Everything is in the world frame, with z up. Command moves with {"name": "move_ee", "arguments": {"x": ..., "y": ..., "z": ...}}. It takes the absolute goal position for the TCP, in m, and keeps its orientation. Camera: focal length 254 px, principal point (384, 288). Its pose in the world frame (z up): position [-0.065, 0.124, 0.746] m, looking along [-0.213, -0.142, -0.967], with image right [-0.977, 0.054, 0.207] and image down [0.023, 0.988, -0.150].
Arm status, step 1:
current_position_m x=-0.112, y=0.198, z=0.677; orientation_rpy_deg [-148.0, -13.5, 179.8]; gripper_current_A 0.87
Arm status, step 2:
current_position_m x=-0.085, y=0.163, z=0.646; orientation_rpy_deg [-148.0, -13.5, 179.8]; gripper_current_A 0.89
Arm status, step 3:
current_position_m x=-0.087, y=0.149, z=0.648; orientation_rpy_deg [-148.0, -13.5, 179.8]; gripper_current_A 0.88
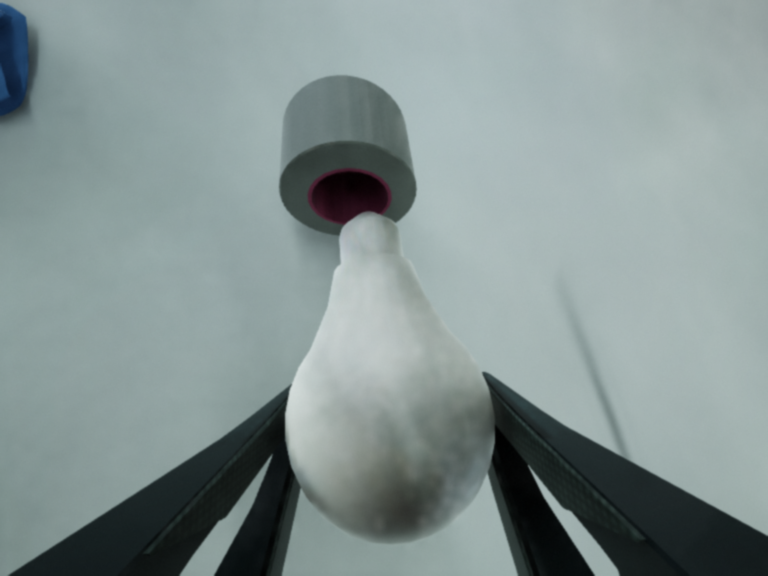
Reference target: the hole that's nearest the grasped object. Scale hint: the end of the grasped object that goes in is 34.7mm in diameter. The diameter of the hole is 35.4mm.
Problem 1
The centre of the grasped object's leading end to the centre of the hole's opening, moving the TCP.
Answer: {"name": "move_ee", "arguments": {"x": -0.081, "y": 0.137, "z": 0.640}}
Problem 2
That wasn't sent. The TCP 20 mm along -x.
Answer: {"name": "move_ee", "arguments": {"x": -0.107, "y": 0.149, "z": 0.648}}
